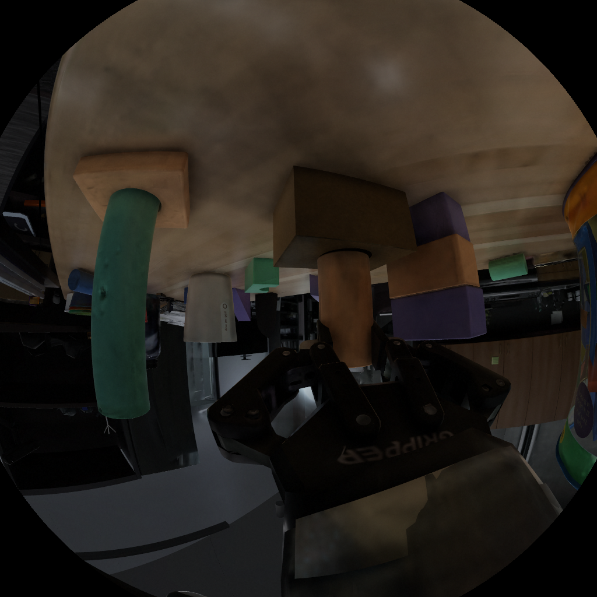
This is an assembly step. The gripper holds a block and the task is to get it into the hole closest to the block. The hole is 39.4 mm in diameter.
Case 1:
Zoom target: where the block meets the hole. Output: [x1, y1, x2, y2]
[250, 210, 430, 390]
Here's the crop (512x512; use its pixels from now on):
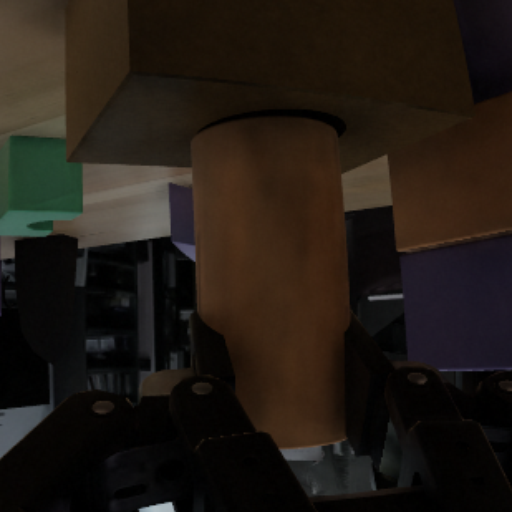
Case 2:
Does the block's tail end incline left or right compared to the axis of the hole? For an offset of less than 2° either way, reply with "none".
none
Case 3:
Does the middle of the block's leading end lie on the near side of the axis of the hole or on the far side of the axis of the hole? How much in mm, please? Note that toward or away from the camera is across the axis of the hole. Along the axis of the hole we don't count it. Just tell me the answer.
1.8 mm to the far side
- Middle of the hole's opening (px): [270, 134]
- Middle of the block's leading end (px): [264, 138]
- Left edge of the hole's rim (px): [194, 140]
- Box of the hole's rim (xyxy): [195, 108, 345, 155]
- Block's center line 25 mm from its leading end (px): [270, 234]
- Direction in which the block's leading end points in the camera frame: [-0.02, -0.99, 0.13]
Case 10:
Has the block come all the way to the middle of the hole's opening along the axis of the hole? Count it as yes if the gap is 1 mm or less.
Yes
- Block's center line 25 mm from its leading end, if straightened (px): [271, 234]
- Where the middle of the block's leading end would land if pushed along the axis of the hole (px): [263, 137]
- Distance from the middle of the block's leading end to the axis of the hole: 2.6 mm
